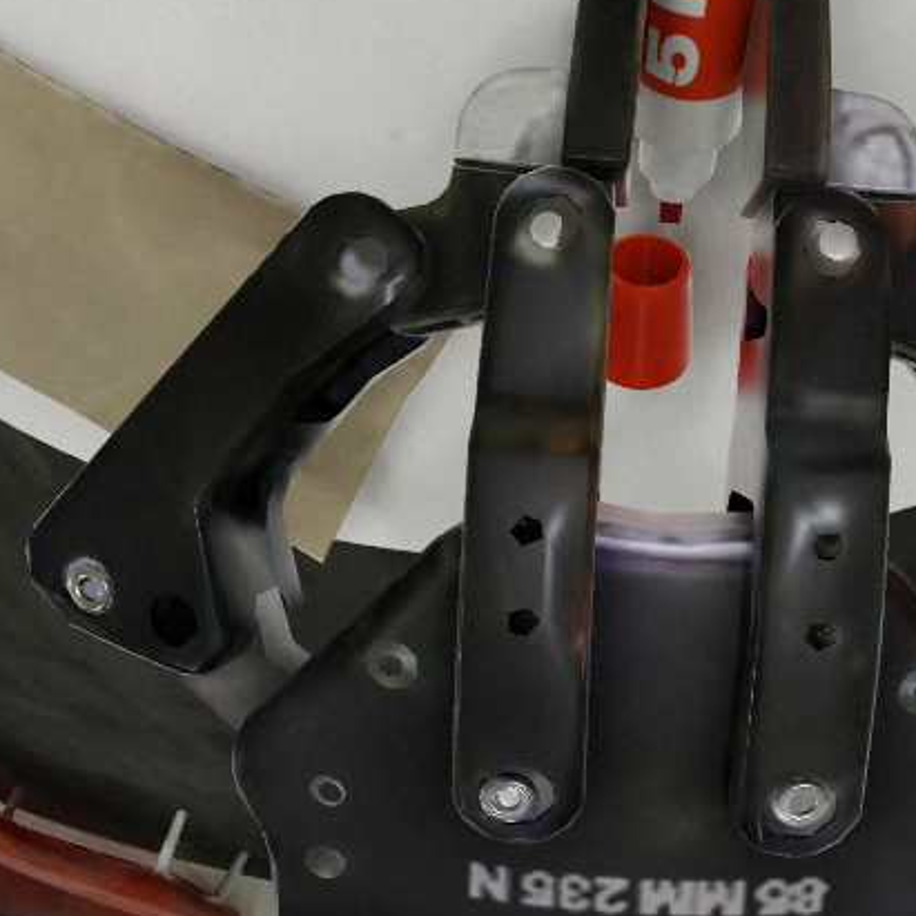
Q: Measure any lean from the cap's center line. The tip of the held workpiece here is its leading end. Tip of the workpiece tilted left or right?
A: Left
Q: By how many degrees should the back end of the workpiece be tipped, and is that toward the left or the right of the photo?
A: 2°, toward the left.
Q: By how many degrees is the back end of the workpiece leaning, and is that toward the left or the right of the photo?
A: 2°, toward the right.
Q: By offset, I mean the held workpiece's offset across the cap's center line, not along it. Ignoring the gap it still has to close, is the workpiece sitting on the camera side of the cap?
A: Yes
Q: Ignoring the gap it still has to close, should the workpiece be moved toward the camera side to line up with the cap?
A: No
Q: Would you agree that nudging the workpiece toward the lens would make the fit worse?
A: Yes
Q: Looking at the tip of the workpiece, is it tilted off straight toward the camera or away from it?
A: Away
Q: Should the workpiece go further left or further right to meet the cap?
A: left
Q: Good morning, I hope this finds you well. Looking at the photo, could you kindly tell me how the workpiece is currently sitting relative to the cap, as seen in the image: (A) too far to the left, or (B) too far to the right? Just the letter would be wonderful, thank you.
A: B
